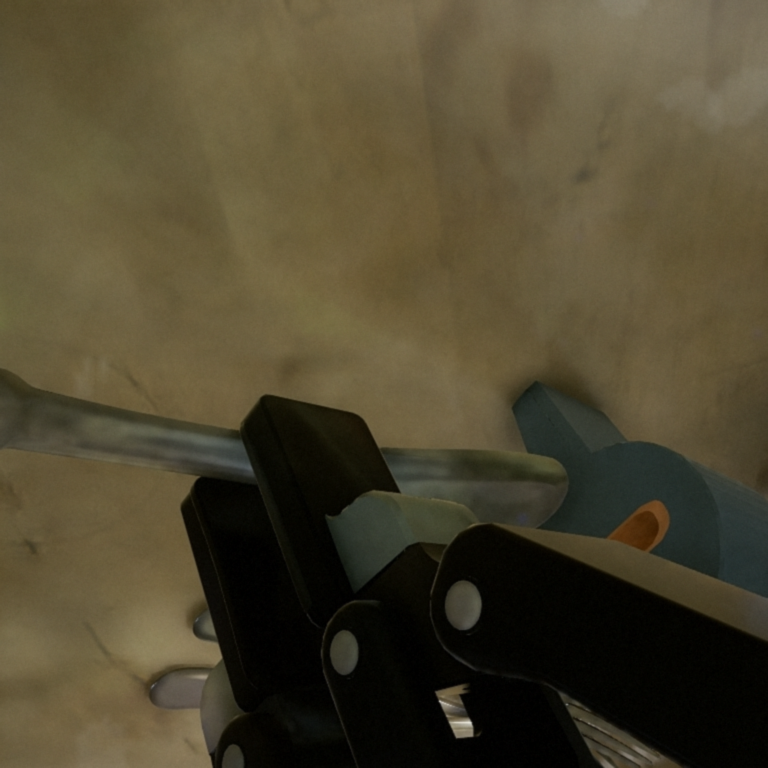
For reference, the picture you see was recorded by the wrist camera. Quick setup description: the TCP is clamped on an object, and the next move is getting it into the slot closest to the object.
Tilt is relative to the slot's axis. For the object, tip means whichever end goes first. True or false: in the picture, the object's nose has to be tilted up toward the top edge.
False
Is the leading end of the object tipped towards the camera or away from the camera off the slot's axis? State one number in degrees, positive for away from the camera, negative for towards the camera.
9
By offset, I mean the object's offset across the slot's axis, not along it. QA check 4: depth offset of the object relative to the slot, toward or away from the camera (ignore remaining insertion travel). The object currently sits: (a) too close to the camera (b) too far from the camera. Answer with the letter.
b
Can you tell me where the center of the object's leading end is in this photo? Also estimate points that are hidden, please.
(551, 508)
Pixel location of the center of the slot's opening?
(610, 559)
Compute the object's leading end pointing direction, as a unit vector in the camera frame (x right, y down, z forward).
[0.75, 0.20, 0.63]
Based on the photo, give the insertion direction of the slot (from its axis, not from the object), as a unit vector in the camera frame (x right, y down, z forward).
[0.80, 0.34, 0.49]
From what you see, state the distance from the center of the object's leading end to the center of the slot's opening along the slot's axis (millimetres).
12 mm
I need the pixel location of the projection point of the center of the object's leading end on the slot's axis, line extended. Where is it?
(571, 546)
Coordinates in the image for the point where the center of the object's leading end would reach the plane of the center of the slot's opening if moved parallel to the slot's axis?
(588, 522)
